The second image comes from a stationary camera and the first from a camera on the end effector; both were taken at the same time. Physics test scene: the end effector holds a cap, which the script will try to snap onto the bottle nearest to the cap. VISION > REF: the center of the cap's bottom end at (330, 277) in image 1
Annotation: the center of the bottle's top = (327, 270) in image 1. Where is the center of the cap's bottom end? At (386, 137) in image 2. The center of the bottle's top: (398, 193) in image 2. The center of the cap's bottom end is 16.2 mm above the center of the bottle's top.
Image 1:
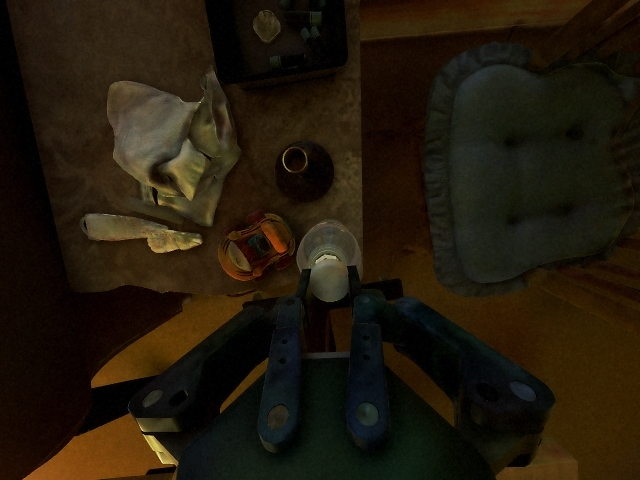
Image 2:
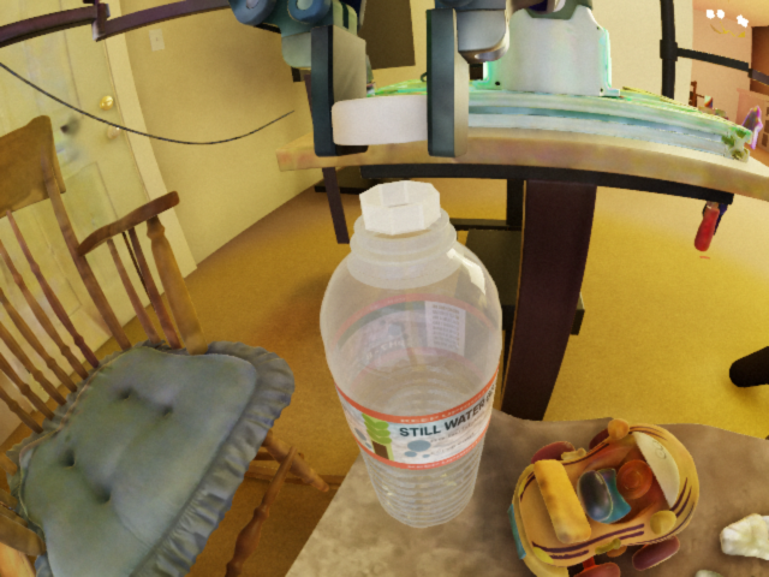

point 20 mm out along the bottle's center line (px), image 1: (327, 278)
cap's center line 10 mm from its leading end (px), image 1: (329, 283)
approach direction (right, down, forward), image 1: [0.05, -0.14, 0.99]
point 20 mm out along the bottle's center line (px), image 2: (390, 123)
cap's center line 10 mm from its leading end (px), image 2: (384, 100)
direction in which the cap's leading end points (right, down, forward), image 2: [0.07, 0.86, 0.51]
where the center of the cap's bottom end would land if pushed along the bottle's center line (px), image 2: (393, 192)
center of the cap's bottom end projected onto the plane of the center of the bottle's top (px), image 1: (330, 270)
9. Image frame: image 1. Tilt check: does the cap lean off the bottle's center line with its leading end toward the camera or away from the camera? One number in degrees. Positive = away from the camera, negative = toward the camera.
-5
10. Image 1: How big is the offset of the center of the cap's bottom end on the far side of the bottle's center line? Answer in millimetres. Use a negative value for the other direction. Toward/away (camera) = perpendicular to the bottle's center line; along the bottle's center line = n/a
0
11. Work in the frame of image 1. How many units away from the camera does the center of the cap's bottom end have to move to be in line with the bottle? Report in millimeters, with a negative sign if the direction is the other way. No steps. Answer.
0
